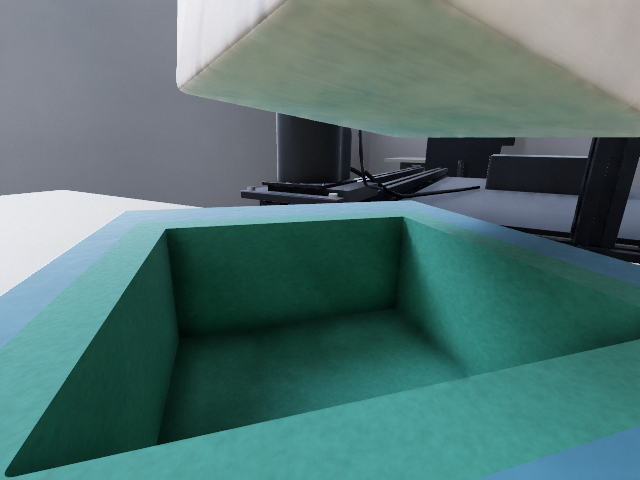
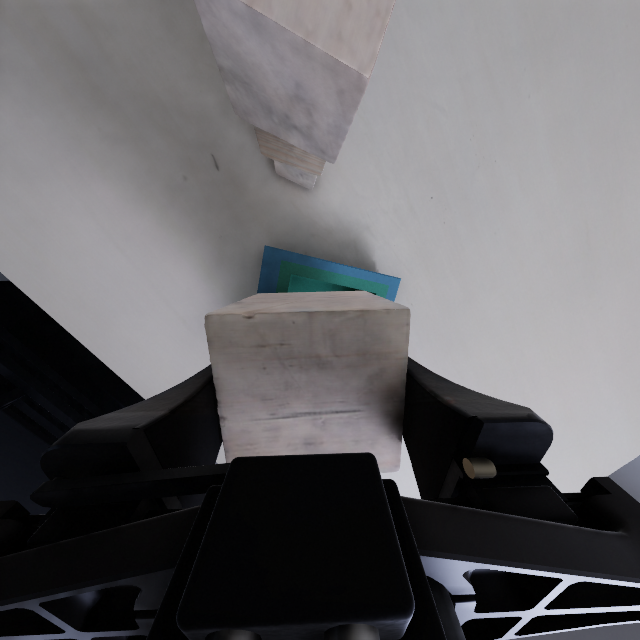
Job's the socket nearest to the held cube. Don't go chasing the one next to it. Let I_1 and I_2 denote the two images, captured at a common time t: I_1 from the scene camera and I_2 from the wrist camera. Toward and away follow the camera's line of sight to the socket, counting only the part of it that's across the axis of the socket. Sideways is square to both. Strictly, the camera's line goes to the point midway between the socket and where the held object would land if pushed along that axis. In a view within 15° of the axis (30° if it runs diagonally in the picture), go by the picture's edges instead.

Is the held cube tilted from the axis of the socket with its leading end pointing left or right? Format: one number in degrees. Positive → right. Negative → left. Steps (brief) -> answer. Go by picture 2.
Leading end at (313, 341)
50 mm back along its center line: (312, 370)
If it were straight, that would be at (323, 370)
The difference has a component of 9.2 px left
At about 1.79 px/mm, that's 9.2 / 1.79 = 5.1 mm
Its tail end leans asin(5.1 / 50) = 6° that way, so its leading end points right
So: +6
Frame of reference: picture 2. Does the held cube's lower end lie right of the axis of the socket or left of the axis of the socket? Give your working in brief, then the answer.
Leading end at (313, 341), socket at (325, 326)
Gap along the axis ≈ 32.3 mm
Pushed straight in, it lands at (309, 329)
Its miss has a component of 16.2 px left
Scale that way ≈ 1.06 px/mm
Offset = 16.2 / 1.06 = 15.3 mm
So: Left
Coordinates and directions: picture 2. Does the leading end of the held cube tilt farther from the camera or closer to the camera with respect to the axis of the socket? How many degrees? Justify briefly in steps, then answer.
Leading end at (313, 341)
50 mm back along its center line: (312, 370)
If it were straight, that would be at (323, 370)
The difference has a component of 4.9 px closer to the camera
At about 1.62 px/mm, that's 4.9 / 1.62 = 3.0 mm
Its tail end leans asin(3.0 / 50) = 3° that way, so its leading end points farther from the camera
So: 3 degrees farther
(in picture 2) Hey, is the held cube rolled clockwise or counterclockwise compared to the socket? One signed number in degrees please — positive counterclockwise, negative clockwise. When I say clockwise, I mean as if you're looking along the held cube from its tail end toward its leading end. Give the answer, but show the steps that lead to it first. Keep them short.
Across its leading end, its midline runs from (262, 342) to (363, 339)
Matched to the socket, that would run from (263, 331) to (361, 351)
So it's rolled about 14° counterclockwise
So: +14
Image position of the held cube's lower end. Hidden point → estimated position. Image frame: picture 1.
(389, 112)
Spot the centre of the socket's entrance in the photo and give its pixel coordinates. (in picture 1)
(336, 260)
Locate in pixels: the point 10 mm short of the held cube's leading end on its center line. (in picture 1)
(397, 64)
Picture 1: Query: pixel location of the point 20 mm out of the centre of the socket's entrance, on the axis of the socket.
(338, 169)
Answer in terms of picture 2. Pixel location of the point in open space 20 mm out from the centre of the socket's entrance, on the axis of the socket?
(329, 332)
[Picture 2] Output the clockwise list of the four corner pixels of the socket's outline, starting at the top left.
(290, 274), (376, 293), (355, 370), (274, 358)
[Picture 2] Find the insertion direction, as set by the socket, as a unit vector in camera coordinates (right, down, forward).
[-0.14, -0.23, 0.96]
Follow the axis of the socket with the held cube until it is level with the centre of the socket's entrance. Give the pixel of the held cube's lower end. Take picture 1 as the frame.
(380, 247)
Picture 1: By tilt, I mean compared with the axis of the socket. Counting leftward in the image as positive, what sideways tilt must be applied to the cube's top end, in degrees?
6°
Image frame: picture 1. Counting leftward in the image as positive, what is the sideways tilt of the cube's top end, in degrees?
-6°
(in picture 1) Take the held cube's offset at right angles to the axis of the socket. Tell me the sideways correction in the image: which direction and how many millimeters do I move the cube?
Left, 10.4 mm
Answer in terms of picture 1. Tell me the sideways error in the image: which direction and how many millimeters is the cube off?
Right, 10.4 mm
